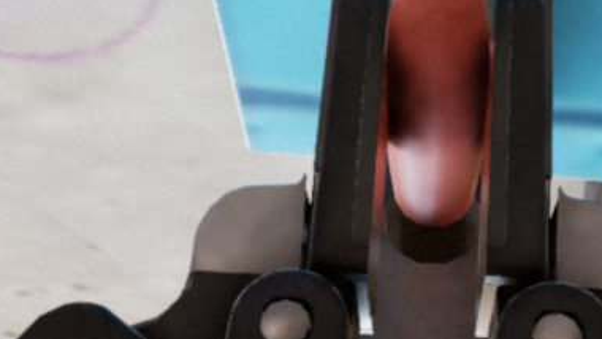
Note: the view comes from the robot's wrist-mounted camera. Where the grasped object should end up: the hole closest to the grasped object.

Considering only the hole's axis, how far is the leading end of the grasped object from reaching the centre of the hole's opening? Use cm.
0.2 cm
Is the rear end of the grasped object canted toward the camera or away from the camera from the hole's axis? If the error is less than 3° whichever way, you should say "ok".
ok
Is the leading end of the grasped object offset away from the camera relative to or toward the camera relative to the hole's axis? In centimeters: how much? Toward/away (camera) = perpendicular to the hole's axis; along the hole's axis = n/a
0.2 cm away
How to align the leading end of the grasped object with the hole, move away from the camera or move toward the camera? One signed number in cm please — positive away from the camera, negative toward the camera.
-0.2
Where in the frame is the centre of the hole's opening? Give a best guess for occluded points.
(433, 218)
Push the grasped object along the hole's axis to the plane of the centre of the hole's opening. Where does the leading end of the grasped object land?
(433, 204)
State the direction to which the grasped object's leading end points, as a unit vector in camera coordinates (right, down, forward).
[0.00, 0.56, 0.83]
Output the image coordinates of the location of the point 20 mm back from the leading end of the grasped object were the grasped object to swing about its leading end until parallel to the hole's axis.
(435, 125)
